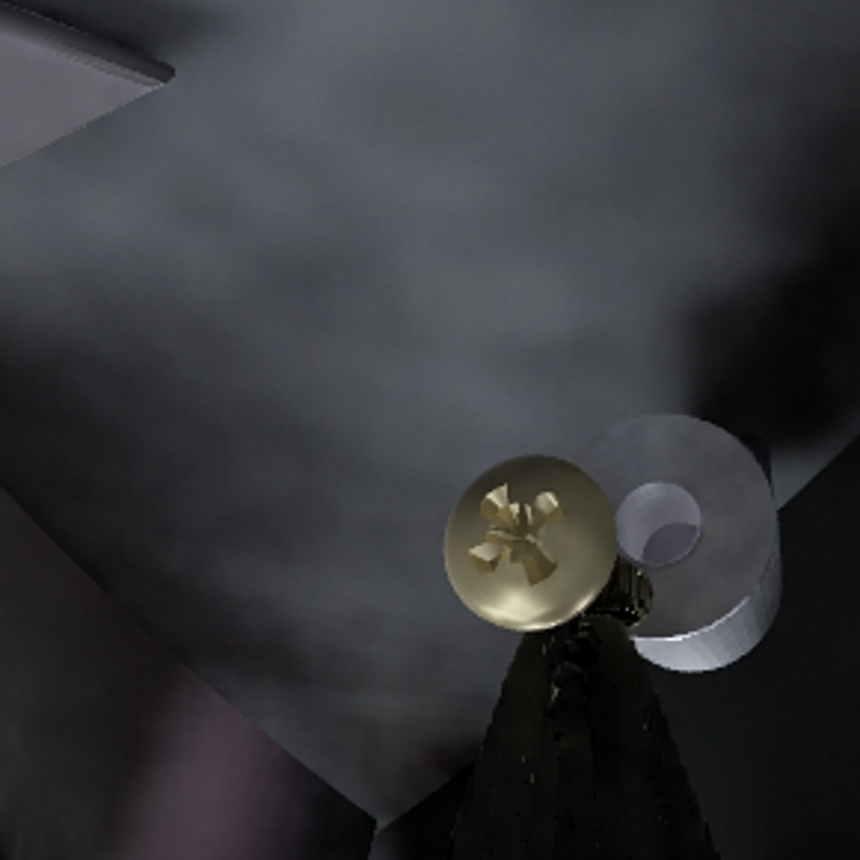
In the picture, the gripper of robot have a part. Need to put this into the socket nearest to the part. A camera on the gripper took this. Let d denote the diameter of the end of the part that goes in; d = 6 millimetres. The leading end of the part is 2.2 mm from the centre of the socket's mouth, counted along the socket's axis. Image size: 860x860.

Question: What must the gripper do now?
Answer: Tilt the part's back end 5° right, pivoting on its leading end. Move the part 3 mm right and 7 mm up in the image. Then guide it straight in.
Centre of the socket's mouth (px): (658,523)
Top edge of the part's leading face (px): (620,565)
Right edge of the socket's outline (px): (701,519)
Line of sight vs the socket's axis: 15°
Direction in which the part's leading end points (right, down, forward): [0.33, 0.45, 0.83]
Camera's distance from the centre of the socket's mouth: 9.2 cm
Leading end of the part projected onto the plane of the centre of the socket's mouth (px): (625,601)
